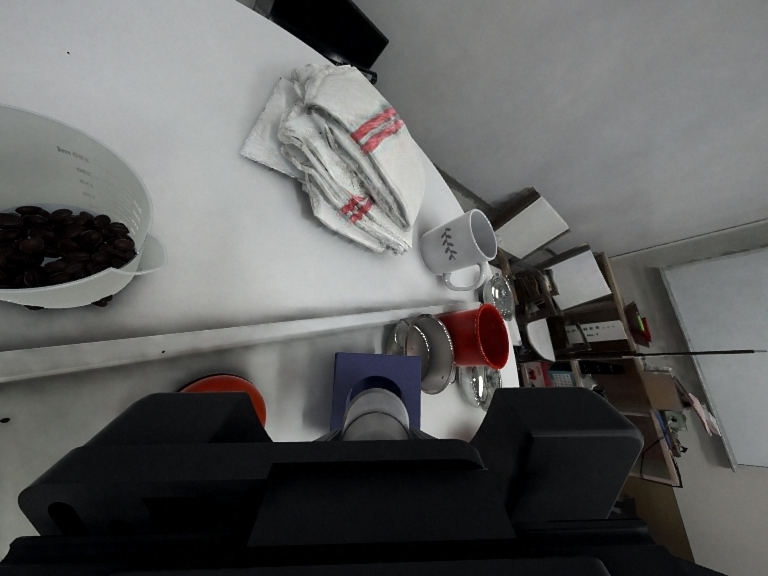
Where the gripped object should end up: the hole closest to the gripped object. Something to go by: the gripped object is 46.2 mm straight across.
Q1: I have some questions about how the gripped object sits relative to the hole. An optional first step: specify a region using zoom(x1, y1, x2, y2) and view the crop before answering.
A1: zoom(330, 340, 470, 480)
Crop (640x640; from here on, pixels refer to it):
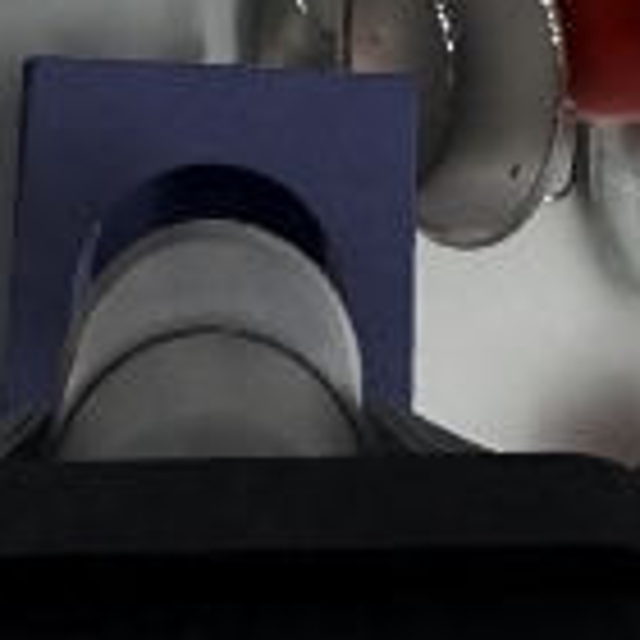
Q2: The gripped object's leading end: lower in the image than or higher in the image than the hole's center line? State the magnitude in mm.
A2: 4 mm lower
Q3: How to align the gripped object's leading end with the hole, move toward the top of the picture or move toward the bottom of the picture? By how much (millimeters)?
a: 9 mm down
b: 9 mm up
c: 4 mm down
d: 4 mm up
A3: d
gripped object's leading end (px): (211, 377)
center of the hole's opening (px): (209, 307)
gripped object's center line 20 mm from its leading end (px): (210, 418)
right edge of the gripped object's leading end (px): (360, 376)
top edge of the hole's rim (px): (210, 162)
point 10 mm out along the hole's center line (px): (209, 319)
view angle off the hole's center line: 11 degrees
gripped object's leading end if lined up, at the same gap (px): (209, 351)
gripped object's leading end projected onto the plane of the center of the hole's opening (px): (210, 330)
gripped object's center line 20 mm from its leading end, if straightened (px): (211, 416)
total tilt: 1 degree
